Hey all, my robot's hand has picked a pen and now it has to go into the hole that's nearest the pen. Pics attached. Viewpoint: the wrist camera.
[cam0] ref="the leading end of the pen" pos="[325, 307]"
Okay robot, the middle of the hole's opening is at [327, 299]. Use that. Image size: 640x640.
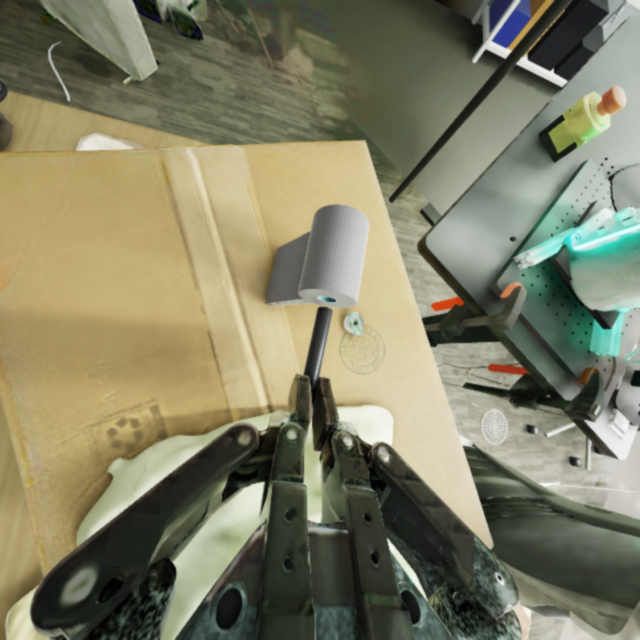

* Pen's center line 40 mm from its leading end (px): [313, 366]
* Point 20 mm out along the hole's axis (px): [321, 328]
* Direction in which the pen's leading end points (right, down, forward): [0.20, -0.97, 0.10]
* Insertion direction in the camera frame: [0.18, -0.97, 0.17]
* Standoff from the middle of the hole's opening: 5 mm
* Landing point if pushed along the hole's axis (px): [327, 300]
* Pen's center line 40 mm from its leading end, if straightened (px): [314, 367]
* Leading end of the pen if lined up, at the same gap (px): [325, 307]
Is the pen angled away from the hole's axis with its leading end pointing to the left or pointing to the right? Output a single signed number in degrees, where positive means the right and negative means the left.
+1
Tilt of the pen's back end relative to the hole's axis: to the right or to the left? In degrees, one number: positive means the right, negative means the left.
-1
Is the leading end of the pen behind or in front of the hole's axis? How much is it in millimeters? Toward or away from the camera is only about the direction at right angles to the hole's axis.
Unclear from this view: probably between 2 mm in front and 9 mm behind. A closer look or another angle would help.
